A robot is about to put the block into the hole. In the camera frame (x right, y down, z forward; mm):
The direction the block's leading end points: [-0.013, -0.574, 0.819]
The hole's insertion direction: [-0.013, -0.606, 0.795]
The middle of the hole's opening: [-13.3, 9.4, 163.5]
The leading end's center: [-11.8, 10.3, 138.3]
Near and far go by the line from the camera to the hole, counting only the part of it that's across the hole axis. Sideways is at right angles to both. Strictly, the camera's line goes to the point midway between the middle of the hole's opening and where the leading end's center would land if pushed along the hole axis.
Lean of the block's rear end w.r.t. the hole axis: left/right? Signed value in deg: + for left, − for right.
0
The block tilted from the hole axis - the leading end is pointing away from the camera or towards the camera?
Away
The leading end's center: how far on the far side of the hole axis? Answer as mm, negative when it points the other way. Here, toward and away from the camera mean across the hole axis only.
-14.7
